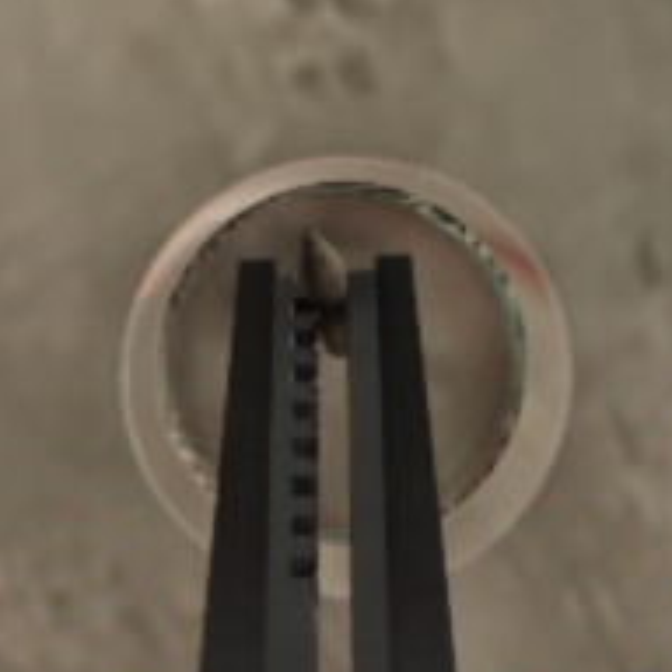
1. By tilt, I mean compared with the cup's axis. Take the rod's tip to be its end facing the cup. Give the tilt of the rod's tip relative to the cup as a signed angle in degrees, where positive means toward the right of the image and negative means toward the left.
+3°

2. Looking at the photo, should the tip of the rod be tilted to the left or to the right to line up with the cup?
To the left.

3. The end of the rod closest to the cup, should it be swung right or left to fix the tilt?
It should be swung left.

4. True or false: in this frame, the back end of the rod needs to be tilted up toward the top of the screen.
False

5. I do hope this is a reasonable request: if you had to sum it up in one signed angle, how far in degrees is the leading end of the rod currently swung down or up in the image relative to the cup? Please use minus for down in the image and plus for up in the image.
-10°

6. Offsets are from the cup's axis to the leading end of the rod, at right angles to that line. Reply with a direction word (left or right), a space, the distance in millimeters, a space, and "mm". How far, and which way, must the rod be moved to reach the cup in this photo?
right 1 mm

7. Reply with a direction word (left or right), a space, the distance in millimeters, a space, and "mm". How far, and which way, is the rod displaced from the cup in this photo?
left 1 mm

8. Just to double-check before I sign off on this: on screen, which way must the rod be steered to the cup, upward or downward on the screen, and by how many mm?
Downward, 5 mm

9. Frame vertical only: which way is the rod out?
Toward the top
